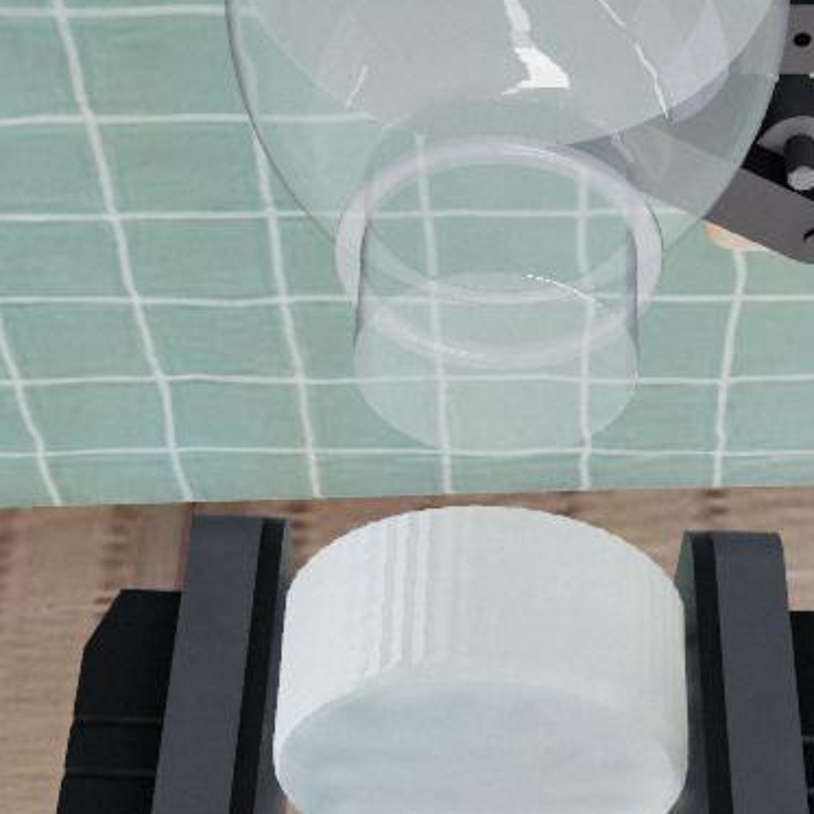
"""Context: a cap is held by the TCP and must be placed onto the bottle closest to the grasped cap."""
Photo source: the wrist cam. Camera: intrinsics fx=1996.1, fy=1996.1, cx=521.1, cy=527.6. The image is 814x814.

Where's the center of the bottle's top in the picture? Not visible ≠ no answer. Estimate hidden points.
(495, 371)

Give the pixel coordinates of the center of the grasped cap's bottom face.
(485, 623)

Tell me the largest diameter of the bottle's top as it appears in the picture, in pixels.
288 px

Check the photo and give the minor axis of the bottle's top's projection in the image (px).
184 px

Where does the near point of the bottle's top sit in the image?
(498, 273)

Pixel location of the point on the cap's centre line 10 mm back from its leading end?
(481, 738)

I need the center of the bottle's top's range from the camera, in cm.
18.2 cm

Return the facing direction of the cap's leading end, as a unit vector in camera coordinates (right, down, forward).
[0.02, -0.80, 0.59]

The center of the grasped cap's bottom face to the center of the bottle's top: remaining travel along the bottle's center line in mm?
34.8 mm

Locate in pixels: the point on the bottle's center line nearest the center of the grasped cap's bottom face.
(487, 704)

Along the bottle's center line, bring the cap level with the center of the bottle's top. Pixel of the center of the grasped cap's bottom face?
(493, 281)

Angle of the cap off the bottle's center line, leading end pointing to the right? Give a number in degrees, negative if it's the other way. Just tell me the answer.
0

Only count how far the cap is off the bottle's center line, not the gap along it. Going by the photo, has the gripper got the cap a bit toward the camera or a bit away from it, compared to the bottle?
A bit toward the camera, 12.1 mm.

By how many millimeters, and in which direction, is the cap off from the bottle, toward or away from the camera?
12.1 mm toward the camera

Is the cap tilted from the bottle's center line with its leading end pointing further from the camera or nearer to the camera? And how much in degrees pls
Further, 1 degree

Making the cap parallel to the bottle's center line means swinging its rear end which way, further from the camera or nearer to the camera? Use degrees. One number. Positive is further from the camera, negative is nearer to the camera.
+1

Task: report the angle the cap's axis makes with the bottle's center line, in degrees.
1 degree
